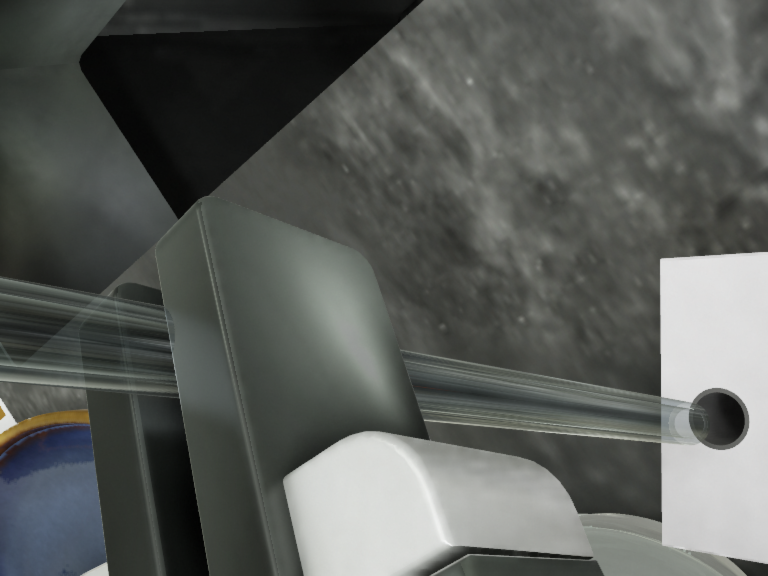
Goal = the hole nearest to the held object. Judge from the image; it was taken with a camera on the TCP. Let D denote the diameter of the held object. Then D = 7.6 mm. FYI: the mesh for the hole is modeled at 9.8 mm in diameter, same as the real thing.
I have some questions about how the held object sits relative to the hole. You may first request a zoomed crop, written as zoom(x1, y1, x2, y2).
zoom(608, 340, 768, 500)
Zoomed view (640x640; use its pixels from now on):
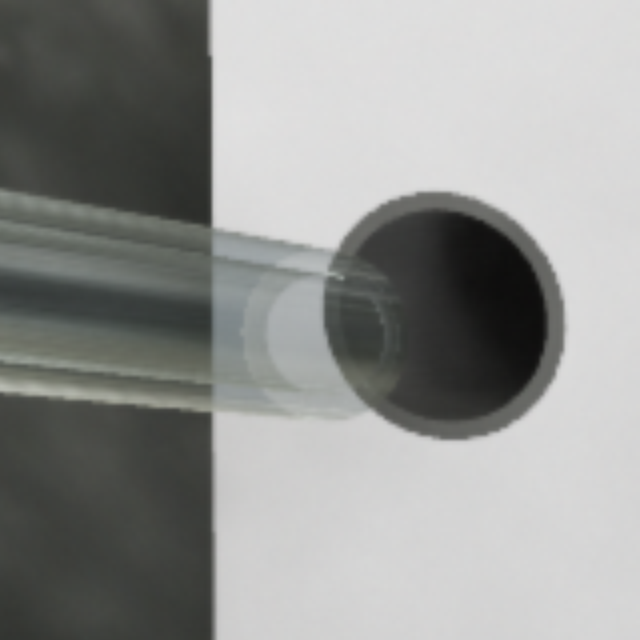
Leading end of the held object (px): (326, 335)
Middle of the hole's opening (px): (441, 315)
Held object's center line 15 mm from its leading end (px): (179, 315)
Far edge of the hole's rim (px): (341, 326)
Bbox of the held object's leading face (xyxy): [243, 249, 411, 422]
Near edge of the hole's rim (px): (545, 303)
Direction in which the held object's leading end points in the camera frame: [0.66, 0.17, 0.73]
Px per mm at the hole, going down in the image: 21.8
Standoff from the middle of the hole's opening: 12.3 mm
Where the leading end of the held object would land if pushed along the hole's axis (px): (441, 322)

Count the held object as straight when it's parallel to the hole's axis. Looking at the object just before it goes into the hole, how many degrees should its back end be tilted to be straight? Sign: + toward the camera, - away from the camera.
-3°

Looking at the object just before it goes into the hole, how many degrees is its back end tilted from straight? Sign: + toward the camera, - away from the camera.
+3°

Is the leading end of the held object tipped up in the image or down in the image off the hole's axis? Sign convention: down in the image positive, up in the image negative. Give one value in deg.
6

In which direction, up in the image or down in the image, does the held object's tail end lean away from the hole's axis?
Up
